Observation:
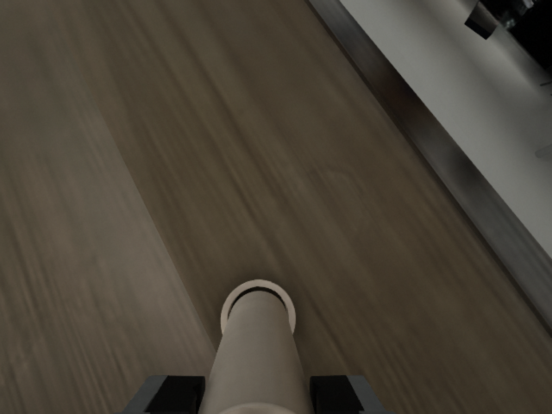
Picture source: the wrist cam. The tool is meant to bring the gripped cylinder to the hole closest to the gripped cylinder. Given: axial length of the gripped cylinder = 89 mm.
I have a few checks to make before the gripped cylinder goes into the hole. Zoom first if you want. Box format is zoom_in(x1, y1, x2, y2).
zoom_in(170, 214, 370, 414)
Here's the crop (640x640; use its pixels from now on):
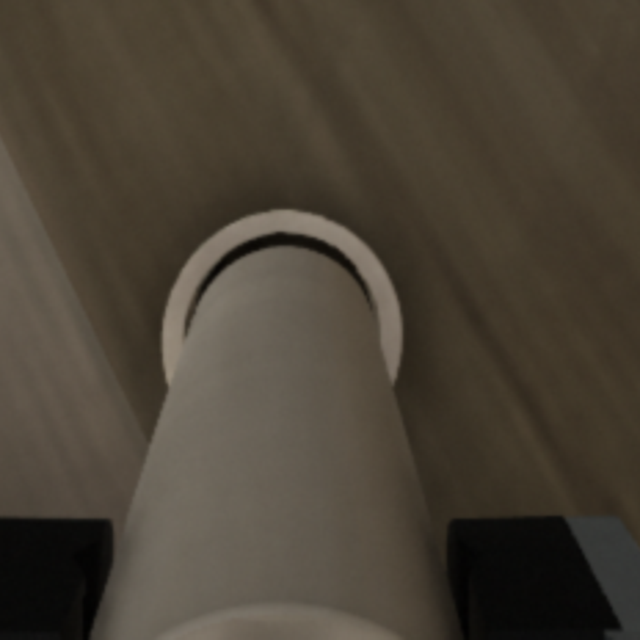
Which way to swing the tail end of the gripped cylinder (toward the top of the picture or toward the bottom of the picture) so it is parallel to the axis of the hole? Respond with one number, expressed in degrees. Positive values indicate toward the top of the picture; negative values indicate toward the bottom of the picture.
13
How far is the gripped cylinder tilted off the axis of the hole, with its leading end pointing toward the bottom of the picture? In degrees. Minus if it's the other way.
-13
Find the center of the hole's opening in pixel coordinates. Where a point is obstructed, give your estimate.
[282, 335]
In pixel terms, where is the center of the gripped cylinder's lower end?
[282, 338]
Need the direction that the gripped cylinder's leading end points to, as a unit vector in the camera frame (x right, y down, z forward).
[-0.05, 0.04, 1.00]
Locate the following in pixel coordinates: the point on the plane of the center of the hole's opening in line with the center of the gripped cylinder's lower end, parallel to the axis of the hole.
[282, 332]
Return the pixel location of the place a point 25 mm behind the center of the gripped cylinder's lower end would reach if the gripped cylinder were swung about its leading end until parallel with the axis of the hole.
[282, 364]
